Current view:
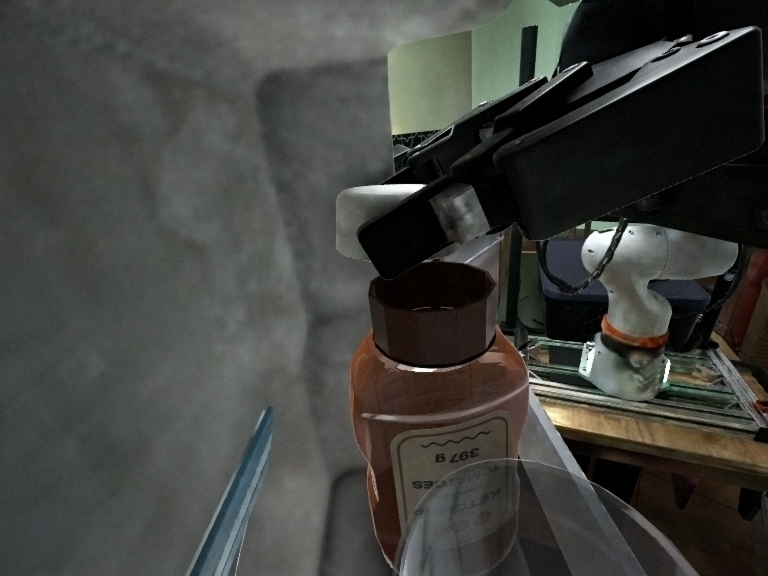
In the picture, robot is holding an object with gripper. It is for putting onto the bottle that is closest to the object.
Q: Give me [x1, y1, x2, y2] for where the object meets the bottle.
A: [270, 140, 590, 460]
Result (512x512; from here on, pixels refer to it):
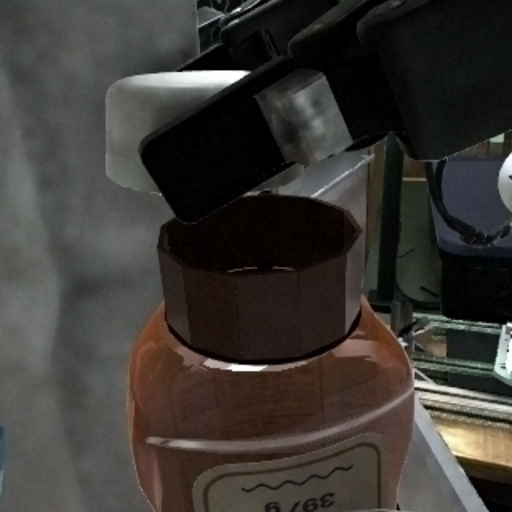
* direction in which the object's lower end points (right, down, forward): [0.02, 0.93, 0.37]
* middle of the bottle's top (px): x=255, y=227
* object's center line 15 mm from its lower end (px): x=203, y=113
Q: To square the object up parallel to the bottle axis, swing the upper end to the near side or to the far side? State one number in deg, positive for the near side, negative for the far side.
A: +3
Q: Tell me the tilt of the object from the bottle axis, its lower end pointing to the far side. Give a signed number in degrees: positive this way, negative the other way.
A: -3
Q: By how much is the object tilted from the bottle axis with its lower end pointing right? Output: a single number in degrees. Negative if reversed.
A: -5
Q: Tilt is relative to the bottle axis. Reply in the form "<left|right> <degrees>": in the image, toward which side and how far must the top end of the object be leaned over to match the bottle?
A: left 5
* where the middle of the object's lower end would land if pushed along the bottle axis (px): x=207, y=194
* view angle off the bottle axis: 66 degrees
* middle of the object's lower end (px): x=204, y=168
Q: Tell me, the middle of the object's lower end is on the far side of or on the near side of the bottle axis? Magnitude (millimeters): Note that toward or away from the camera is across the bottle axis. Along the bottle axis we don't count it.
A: 26.1 mm to the far side
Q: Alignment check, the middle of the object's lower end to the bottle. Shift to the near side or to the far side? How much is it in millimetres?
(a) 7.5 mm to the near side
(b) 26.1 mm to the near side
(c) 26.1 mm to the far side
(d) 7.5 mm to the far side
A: b
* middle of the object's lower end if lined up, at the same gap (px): x=254, y=196
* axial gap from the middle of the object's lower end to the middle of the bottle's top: 7.8 mm
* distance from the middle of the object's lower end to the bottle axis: 28.6 mm
